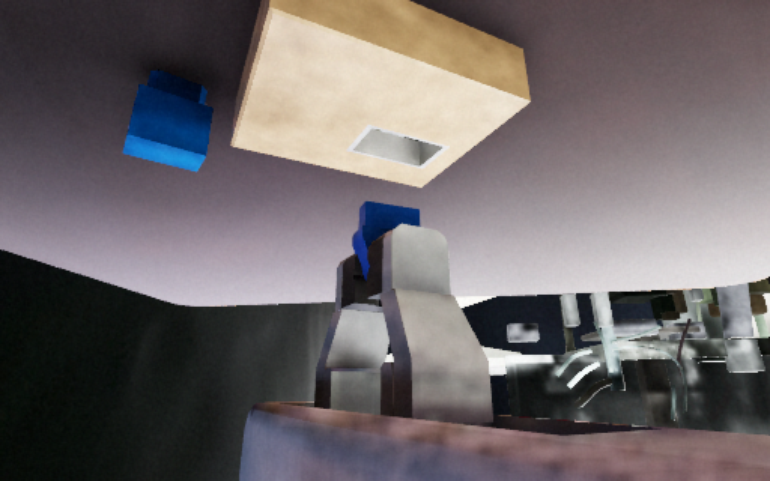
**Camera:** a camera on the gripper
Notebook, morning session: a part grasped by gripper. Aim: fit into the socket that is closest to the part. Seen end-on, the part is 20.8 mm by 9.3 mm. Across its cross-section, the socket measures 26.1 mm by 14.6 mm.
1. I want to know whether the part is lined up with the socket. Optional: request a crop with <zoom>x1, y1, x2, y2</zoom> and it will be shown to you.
<zoom>260, 90, 450, 280</zoom>
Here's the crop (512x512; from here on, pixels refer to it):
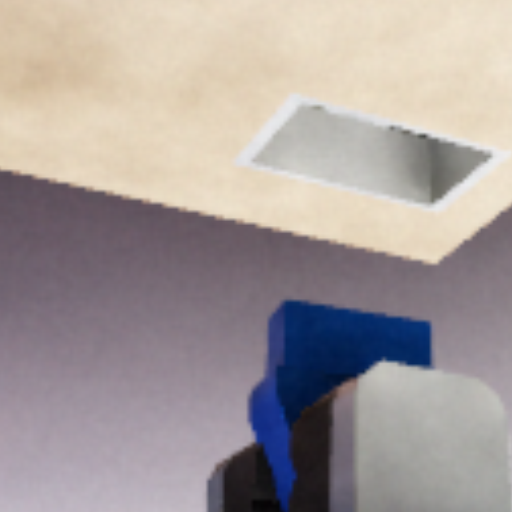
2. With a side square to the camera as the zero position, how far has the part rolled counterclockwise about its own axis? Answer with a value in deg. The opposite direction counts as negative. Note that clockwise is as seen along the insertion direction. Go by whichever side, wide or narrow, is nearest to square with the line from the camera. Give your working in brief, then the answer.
Across its leading end, its midline runs from [275, 309] to [420, 331]
Square to the camera, that would run from [272, 320] to [427, 321]
So it's rolled about 20° clockwise
=> -20
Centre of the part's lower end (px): [349, 320]
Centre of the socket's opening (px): [371, 158]
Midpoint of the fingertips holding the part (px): [344, 410]
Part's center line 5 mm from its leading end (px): [349, 361]
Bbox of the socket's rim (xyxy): [249, 100, 495, 207]
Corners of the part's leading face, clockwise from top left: [283, 298], [431, 321], [410, 341], [267, 320]
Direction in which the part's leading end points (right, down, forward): [0.01, -0.94, 0.34]
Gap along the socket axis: 21.1 mm
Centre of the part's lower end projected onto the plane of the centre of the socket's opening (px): [347, 161]
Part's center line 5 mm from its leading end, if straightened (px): [350, 361]
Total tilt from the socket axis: 1°
